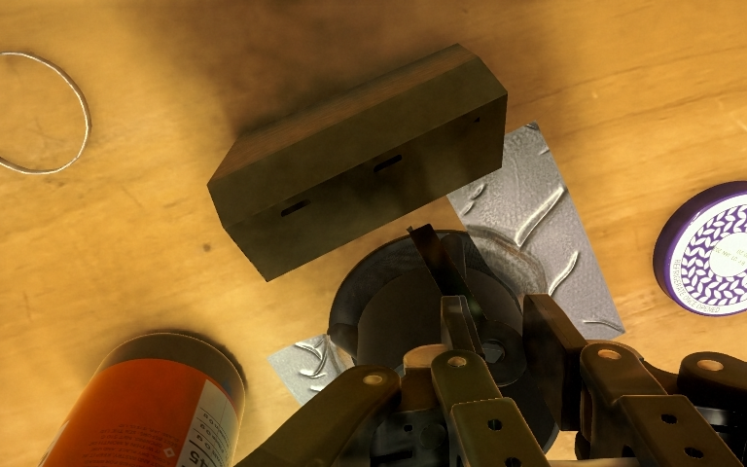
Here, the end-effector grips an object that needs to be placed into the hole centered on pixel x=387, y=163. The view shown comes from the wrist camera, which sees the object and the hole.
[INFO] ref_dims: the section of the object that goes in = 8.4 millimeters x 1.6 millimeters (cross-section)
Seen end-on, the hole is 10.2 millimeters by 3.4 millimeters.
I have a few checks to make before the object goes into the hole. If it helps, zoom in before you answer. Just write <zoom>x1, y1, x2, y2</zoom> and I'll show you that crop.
<zoom>310, 100, 520, 310</zoom>
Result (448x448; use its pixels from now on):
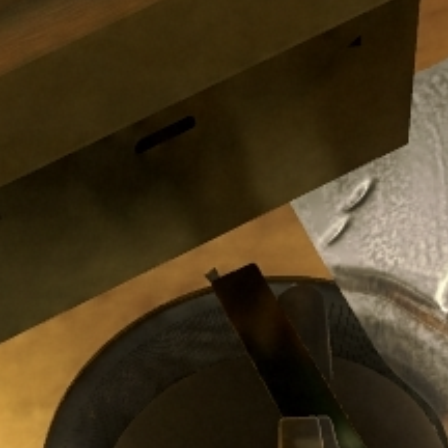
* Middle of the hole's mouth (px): [165, 134]
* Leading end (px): [232, 271]
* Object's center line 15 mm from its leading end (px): [278, 349]
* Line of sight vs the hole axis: 56°
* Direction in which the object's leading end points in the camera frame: [-0.43, -0.79, 0.44]
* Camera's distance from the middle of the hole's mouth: 18.4 cm
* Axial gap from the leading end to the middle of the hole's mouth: 16.3 mm
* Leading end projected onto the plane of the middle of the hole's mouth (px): [186, 195]
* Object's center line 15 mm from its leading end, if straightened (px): [277, 347]

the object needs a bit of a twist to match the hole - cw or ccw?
ccw

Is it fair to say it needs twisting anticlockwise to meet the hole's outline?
Yes

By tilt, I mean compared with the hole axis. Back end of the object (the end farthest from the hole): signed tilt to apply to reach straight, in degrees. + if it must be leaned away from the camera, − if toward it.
-3°

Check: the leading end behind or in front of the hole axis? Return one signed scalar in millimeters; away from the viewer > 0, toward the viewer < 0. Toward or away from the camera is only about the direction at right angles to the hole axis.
18.4

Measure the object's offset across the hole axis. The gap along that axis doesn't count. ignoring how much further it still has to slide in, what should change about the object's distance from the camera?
make it closer
